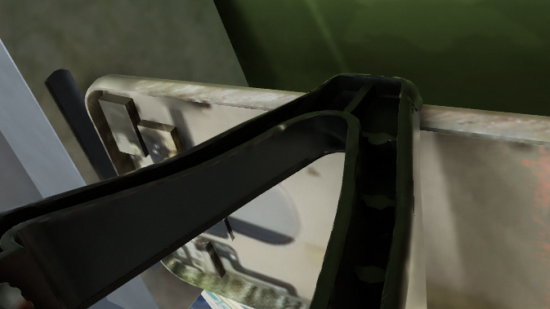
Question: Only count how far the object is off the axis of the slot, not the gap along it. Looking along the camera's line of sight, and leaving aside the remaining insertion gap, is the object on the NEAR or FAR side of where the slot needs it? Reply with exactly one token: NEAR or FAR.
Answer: FAR

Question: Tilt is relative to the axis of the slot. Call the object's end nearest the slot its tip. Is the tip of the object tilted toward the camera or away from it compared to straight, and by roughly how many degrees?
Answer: Toward the camera, 4°

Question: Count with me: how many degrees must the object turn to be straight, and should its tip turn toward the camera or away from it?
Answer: 4 degrees, away from the camera.

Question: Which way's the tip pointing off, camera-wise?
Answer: Toward the camera.

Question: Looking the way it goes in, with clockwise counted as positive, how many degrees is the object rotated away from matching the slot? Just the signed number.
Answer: +2

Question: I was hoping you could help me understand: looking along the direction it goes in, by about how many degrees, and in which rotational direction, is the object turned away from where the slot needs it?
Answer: 2° clockwise
